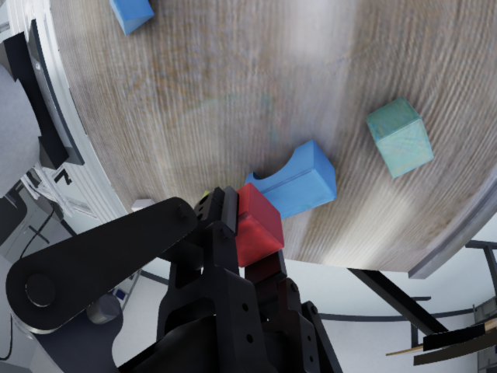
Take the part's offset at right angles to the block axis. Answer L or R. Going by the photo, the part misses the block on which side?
L
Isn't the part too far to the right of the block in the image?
No
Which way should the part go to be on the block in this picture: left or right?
right
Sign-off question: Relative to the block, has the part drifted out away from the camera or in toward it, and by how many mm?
In toward the camera, 2 mm
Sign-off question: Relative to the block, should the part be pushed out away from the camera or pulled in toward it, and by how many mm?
Out away from the camera, 2 mm
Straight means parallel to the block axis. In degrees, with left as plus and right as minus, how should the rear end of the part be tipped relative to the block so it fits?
+9°
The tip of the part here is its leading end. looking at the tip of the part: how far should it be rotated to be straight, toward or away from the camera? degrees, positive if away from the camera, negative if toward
-15°
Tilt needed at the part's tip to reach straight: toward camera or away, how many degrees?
Toward, 15°
